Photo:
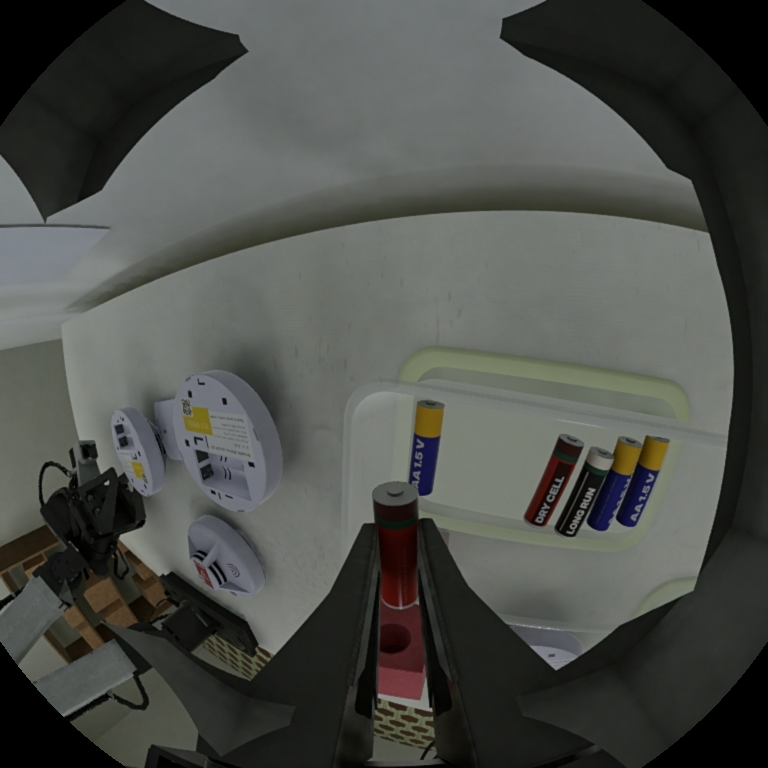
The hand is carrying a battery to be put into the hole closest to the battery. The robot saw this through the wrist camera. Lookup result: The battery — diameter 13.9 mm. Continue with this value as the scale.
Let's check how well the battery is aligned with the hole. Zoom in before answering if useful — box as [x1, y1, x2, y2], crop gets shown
[290, 490, 480, 680]
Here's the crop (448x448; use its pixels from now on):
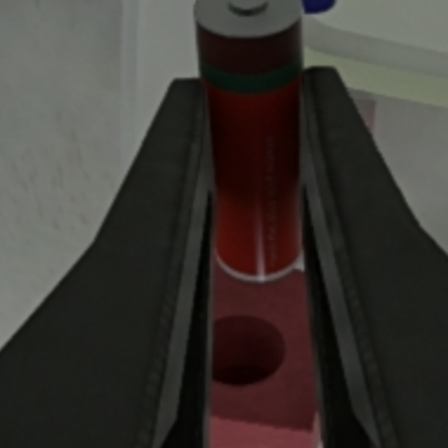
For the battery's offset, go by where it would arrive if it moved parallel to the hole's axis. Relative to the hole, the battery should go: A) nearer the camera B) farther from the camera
A
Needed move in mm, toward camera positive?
2.7 mm
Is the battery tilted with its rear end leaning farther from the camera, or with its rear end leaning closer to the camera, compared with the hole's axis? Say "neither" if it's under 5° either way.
neither
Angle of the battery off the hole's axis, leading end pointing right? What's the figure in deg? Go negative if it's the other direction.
0
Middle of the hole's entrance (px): (239, 349)
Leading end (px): (259, 249)
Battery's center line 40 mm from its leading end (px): (251, 61)
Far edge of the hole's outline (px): (237, 314)
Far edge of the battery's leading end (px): (257, 219)
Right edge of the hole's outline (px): (286, 346)
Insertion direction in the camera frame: [0.05, 0.98, 0.20]
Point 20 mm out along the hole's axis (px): (234, 287)
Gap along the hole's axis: 26.9 mm
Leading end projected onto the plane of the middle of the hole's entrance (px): (262, 336)
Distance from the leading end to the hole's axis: 5.0 mm
